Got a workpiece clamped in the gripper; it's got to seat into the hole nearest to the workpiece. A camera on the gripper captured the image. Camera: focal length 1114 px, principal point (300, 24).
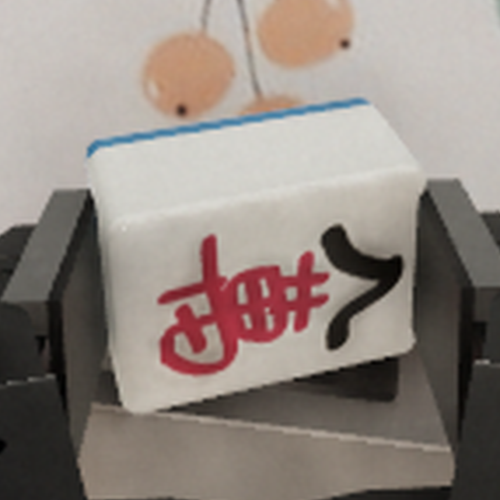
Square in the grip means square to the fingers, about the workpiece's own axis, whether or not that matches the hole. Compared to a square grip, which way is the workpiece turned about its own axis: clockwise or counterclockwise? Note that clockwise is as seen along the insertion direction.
Counterclockwise
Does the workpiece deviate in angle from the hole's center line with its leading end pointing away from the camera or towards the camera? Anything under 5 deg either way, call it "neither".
neither
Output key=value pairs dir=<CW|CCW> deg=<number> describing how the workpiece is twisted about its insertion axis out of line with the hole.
dir=CCW deg=26
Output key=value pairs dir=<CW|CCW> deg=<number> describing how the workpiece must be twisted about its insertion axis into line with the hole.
dir=CW deg=26
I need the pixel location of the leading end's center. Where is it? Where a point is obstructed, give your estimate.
(256, 337)
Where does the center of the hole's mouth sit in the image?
(254, 331)
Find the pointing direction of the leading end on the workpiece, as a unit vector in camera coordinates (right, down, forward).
[0.00, 0.90, 0.43]
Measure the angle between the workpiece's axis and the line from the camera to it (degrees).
49 deg
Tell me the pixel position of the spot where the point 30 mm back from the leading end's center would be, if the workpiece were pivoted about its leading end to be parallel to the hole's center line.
(257, 164)
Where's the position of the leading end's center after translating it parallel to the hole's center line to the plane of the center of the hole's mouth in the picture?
(256, 343)
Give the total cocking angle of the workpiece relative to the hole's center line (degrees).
1 deg
